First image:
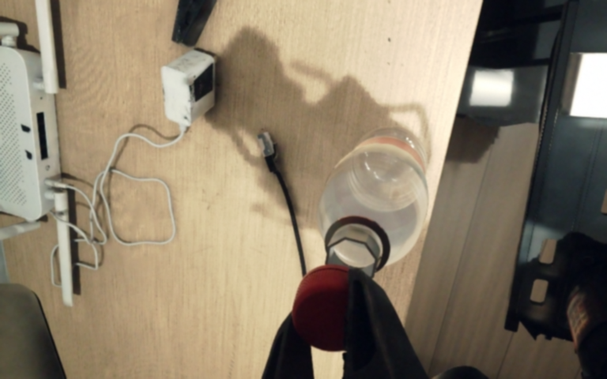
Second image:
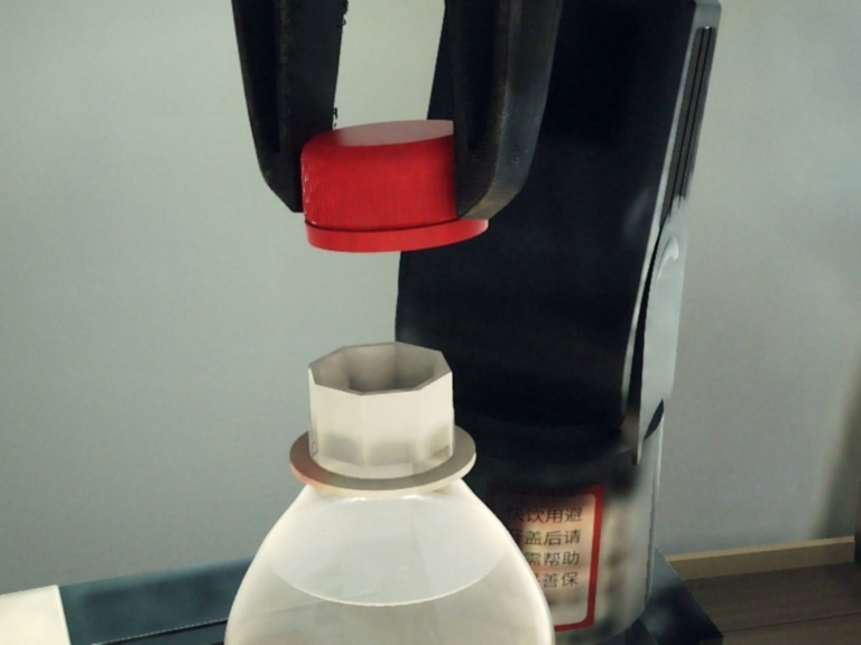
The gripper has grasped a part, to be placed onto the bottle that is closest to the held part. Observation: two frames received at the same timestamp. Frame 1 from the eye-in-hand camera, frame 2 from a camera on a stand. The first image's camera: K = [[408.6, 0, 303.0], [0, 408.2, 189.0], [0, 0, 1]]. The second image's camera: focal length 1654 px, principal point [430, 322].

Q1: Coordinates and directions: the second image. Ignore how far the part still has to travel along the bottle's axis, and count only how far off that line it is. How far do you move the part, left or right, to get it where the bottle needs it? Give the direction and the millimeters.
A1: 4.0 mm left

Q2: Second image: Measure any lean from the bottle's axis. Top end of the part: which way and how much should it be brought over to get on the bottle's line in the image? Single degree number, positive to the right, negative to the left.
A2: 3°

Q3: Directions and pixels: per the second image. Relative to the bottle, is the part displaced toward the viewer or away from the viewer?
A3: Toward the viewer

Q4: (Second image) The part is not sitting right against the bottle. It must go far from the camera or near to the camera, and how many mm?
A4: Far from the camera, by 0.8 mm.

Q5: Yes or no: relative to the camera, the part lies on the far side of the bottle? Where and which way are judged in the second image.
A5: No

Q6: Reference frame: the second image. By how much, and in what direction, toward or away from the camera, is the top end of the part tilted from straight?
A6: 6° away from the camera
